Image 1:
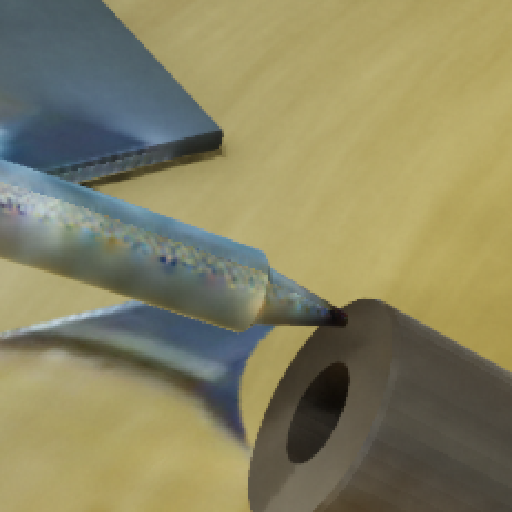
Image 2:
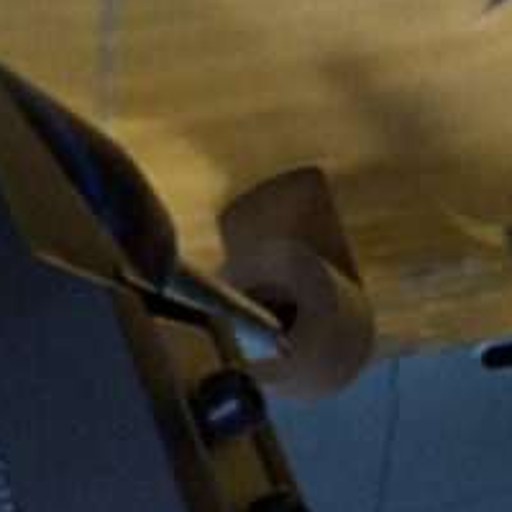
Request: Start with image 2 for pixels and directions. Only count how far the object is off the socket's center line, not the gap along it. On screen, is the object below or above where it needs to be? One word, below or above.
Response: below
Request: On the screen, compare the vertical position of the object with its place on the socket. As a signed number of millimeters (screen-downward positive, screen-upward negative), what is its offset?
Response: +7.4 mm
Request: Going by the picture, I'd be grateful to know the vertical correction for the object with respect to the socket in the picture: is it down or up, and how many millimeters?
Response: Up, 7.4 mm
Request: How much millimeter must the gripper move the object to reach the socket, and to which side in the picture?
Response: 3.8 mm to the left
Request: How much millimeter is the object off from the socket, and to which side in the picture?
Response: 3.8 mm to the right
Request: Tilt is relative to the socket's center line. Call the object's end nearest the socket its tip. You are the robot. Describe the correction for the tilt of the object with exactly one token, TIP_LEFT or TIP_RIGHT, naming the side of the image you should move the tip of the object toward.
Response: TIP_LEFT
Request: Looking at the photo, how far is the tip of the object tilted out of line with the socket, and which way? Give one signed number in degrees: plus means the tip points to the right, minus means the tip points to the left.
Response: 9.0°
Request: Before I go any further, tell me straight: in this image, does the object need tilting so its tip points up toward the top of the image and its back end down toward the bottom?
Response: Yes
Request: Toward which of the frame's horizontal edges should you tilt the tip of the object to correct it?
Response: Toward the top edge
